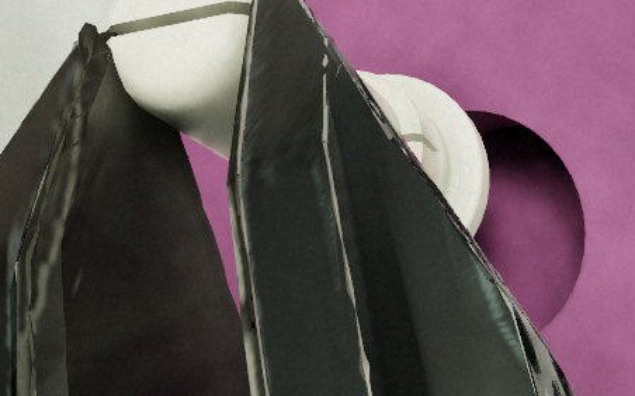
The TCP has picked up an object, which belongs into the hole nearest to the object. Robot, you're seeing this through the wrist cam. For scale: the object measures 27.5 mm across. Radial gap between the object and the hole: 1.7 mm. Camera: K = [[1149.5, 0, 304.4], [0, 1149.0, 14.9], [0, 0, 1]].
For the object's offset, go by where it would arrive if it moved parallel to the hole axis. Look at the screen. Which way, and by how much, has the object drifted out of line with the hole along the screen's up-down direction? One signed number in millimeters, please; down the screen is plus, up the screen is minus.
-4.7 mm

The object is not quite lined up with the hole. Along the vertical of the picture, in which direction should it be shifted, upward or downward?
Downward

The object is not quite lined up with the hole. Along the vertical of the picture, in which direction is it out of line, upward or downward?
Upward

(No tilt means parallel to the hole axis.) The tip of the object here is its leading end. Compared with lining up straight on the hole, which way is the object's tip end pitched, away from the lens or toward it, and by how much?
Away from the lens, 6°

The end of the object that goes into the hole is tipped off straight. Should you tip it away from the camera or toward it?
toward

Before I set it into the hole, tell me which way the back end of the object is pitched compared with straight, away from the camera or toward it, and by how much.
Toward the camera by 6°

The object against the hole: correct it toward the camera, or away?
toward the camera

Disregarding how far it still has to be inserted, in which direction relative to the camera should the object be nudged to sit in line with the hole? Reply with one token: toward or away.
toward

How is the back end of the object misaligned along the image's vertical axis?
Tilted up
